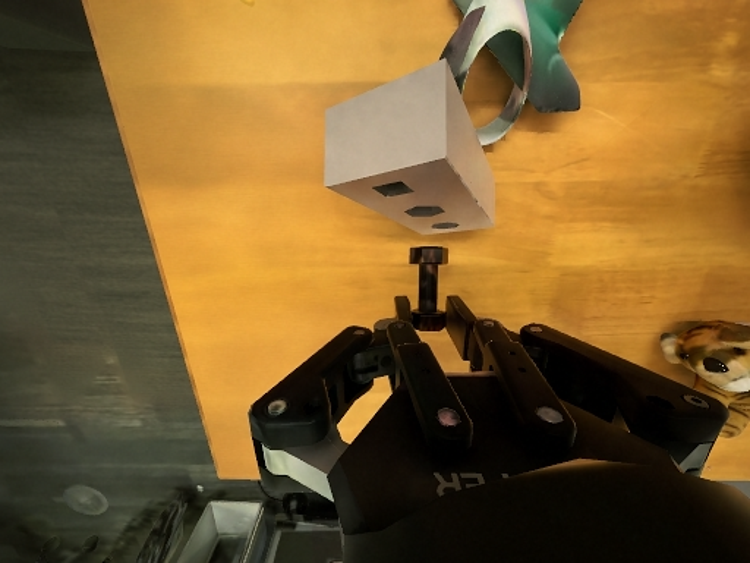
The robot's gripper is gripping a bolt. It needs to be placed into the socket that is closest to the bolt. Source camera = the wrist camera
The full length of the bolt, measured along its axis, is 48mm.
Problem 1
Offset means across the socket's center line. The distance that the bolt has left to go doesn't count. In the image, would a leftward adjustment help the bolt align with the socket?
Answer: Yes
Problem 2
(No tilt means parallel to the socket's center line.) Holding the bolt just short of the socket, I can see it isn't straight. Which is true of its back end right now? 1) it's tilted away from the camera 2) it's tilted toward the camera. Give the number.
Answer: 1
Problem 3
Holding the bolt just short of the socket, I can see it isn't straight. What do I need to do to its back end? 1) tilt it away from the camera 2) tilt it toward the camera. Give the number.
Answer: 2
